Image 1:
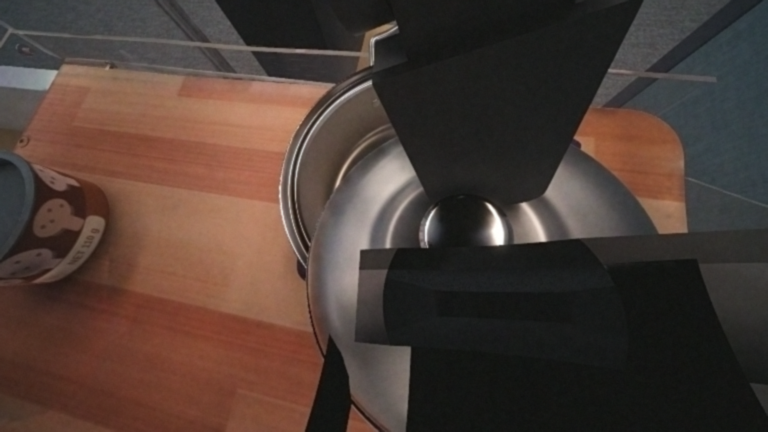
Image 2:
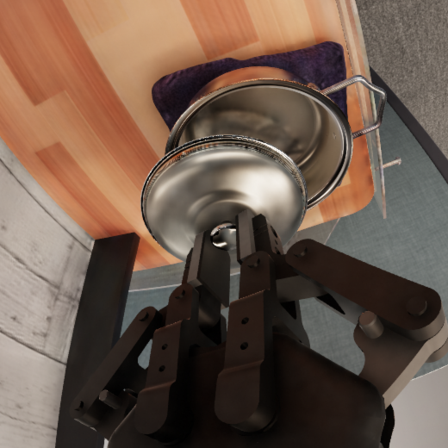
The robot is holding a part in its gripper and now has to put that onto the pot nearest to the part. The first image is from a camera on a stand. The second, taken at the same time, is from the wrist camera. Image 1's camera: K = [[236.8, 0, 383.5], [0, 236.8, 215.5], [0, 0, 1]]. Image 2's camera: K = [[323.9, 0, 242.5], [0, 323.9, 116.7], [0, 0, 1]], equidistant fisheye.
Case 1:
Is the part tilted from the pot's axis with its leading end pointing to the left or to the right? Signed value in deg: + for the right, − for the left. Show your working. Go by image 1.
Leading end at (458, 256)
20 mm back along its center line: (463, 236)
If it were straight, that would be at (480, 249)
The difference has a component of 15.0 px to the left
At about 5.34 px/mm, that's 15.0 / 5.34 = 2.8 mm
Its tail end leans asin(2.8 / 20) = 8° that way, so its leading end points to the right
Answer: 8
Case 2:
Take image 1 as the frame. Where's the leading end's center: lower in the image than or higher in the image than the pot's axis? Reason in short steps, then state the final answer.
Leading end at (458, 256), pot at (416, 175)
Gap along the axis ≈ 10.9 mm
Pushed straight on, it lands at (451, 258)
Its miss has a component of 84.1 px toward the bottom of the picture
Scale that way ≈ 2.92 px/mm
Offset = 84.1 / 2.92 = 28.8 mm
Answer: lower
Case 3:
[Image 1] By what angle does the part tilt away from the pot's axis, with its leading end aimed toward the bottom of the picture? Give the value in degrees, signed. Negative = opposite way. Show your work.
Leading end at (458, 256)
20 mm back along its center line: (463, 236)
If it were straight, that would be at (480, 249)
The difference has a component of 13.3 px toward the top of the picture
At about 5.2 px/mm, that's 13.3 / 5.2 = 2.6 mm
Its tail end leans asin(2.6 / 20) = 7° that way, so its leading end points toward the bottom of the picture
Answer: 7
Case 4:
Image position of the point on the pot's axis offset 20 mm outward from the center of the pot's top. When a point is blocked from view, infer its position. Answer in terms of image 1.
(419, 145)
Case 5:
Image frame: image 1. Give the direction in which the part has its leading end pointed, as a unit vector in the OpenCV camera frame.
[0.23, 0.35, 0.91]
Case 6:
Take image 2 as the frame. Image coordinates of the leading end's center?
(225, 210)
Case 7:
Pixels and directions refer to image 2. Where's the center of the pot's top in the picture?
(260, 163)
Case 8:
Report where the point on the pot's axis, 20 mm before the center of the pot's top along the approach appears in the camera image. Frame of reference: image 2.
(265, 191)
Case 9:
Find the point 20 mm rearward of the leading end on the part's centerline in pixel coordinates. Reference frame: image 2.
(227, 235)
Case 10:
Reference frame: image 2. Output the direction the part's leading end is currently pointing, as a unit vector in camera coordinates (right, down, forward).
[-0.10, -0.37, 0.92]
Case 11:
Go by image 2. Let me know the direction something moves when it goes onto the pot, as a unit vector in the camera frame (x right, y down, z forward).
[-0.07, -0.54, 0.84]
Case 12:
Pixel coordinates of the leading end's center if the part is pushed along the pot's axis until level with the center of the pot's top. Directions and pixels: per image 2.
(224, 196)
